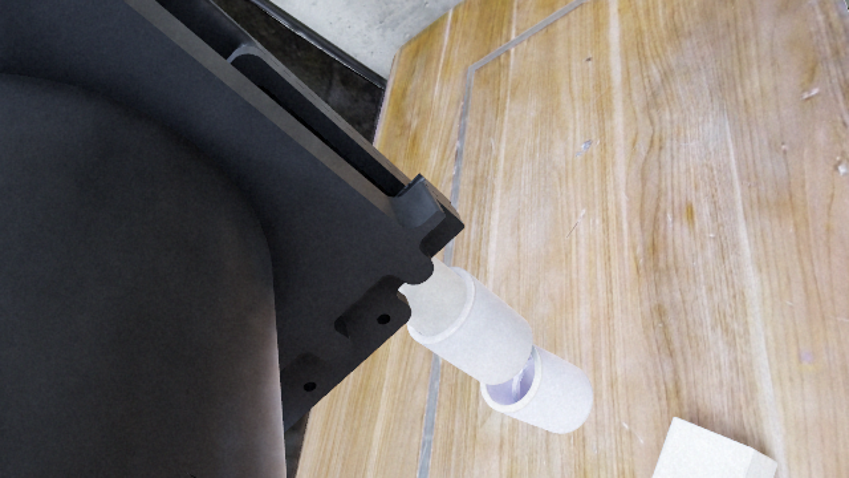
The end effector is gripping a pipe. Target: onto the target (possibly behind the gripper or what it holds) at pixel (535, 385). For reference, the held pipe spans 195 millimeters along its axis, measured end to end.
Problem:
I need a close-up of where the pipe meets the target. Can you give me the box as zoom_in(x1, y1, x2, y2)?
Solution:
zoom_in(370, 210, 620, 460)
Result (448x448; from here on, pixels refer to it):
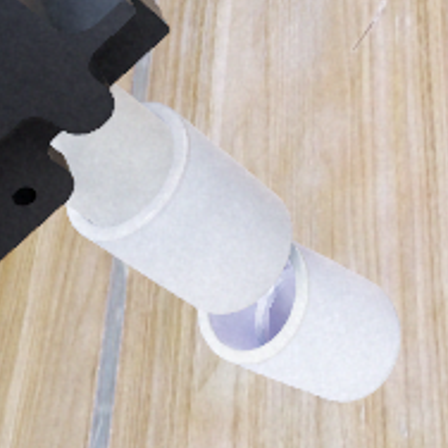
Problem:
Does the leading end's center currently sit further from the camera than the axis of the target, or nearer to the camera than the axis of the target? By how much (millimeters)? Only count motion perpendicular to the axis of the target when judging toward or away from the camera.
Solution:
further, 1.7 mm
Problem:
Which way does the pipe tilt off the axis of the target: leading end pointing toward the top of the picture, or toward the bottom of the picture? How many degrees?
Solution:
down, 7 degrees
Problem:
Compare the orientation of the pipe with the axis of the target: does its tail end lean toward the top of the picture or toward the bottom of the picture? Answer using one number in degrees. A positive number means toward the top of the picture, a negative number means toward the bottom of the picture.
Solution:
7
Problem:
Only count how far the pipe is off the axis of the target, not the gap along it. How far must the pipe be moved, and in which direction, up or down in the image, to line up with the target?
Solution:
8.4 mm down
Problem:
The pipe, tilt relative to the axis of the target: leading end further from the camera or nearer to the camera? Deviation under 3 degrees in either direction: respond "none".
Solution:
none
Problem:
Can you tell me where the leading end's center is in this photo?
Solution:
(233,248)
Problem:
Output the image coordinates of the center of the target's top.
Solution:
(297,315)
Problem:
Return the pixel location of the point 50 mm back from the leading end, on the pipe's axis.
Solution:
(103,153)
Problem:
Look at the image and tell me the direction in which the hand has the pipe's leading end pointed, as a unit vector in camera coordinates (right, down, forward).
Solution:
[0.64, 0.52, 0.57]
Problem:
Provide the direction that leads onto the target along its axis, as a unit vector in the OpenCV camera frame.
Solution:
[0.70, 0.42, 0.57]
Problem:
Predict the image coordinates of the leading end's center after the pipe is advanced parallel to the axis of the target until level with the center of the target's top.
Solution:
(304,283)
